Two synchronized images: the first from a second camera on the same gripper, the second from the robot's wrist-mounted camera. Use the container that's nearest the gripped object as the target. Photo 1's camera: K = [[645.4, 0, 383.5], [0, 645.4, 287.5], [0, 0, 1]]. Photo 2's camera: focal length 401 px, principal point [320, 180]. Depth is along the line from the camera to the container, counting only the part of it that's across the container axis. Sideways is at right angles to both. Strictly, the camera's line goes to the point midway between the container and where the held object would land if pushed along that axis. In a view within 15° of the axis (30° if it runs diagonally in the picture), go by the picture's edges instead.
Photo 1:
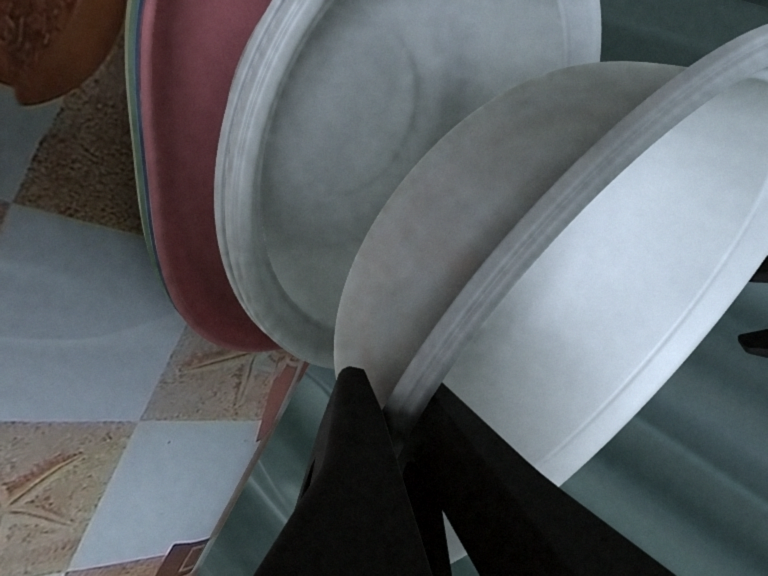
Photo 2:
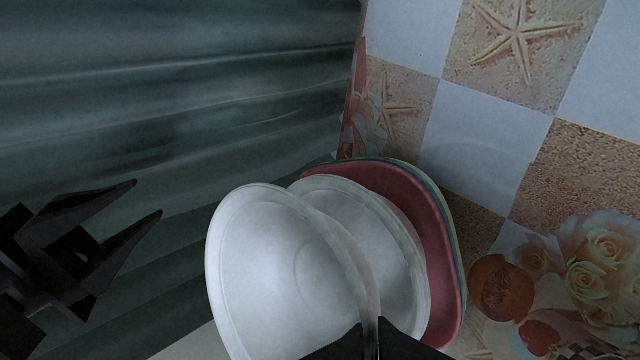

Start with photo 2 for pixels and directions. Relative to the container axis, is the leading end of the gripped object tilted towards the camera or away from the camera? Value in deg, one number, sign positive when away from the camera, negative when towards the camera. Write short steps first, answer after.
Leading end at [325, 281]
30 mm back along its center line: [290, 299]
If it were straight, that would be at [290, 306]
The difference has a component of 2.6 px towards the camera
At about 0.9 px/mm, that's 2.6 / 0.9 = 2.9 mm
Its tail end leans asin(2.9 / 30) = 6° that way, so its leading end points away from the camera
Answer: 6
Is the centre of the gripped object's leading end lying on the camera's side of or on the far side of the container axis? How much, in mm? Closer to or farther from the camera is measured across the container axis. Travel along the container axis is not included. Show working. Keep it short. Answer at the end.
Photo 2: leading end at [325, 281], container at [335, 271]
Photo 1: leading end at [472, 239], container at [451, 162]
Let g be the gap along the axis, d the offset away from photo 2's camera, and s the offset downward in photo 2
s ≈ 2.1 mm
In photo 2 it looks 8.5 mm out along the axis: 0.79 g + 0.61 d = 8.5
In photo 1 it looks 14.2 mm across the axis (down is positive): -0.83 d - 0.56 s = 14.2
Solving: g = 25.1 mm, d = -18.5 mm
Answer: 18.5 mm to the camera's side
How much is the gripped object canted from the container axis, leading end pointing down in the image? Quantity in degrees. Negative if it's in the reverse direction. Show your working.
Leading end at [325, 281]
30 mm back along its center line: [290, 299]
If it were straight, that would be at [290, 306]
The difference has a component of 5.9 px up in the image
At about 1.79 px/mm, that's 5.9 / 1.79 = 3.3 mm
Its tail end leans asin(3.3 / 30) = 6° that way, so its leading end points down in the image
Answer: 6
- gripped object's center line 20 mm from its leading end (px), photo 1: [532, 288]
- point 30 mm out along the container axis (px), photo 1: [537, 206]
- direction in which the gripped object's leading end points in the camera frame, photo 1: [-0.61, -0.59, 0.52]
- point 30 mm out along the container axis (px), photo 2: [305, 292]
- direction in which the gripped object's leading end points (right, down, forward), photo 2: [0.69, -0.15, 0.71]
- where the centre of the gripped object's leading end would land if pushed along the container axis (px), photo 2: [351, 264]
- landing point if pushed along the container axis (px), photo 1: [403, 199]
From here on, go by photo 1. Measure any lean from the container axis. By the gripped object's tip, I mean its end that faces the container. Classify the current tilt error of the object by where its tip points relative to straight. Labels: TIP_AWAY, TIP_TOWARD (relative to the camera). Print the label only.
TIP_TOWARD
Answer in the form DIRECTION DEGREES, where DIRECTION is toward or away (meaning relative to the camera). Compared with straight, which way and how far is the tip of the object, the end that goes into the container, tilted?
toward 3
